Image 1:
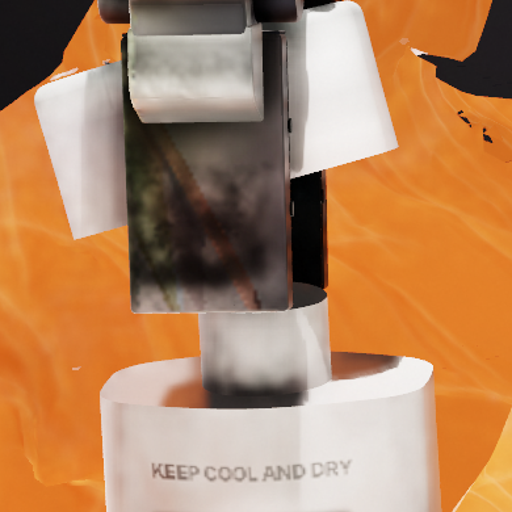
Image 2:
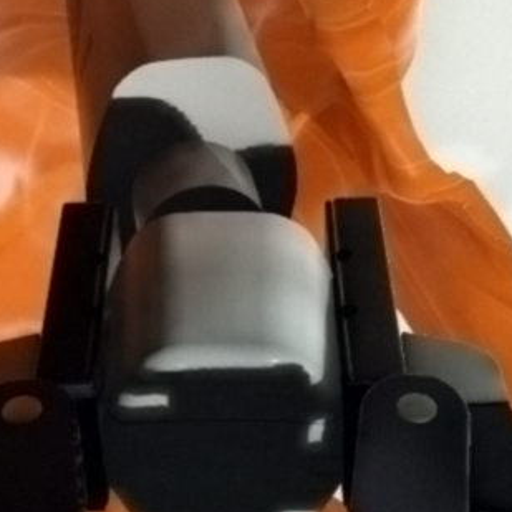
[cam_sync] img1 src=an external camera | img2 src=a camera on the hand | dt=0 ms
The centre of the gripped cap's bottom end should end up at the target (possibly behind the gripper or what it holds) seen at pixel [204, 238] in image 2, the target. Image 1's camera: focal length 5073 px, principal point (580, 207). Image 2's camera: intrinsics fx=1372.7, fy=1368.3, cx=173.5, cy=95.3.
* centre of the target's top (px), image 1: (262, 296)
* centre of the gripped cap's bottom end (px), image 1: (237, 193)
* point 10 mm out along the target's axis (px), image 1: (258, 225)
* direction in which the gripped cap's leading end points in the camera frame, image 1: [0.27, 0.96, 0.04]
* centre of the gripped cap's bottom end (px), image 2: (223, 320)
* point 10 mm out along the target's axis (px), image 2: (215, 283)
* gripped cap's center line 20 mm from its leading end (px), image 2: (224, 456)
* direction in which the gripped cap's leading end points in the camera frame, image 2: [0.02, -0.71, 0.70]
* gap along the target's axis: 15 mm
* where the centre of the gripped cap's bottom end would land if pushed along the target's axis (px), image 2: (206, 253)
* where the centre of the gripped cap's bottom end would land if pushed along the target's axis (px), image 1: (243, 297)

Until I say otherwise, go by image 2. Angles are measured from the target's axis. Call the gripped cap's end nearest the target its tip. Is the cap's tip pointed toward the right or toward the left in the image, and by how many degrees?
Toward the right, 11°

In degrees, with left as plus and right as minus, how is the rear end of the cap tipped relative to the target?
+11°

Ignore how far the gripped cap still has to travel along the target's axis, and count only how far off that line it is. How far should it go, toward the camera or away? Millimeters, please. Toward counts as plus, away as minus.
+3 mm

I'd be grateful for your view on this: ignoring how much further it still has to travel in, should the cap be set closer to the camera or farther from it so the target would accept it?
closer

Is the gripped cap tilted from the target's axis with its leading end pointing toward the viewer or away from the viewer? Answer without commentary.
toward

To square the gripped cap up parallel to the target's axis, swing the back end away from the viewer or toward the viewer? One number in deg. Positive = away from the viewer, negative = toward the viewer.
-13
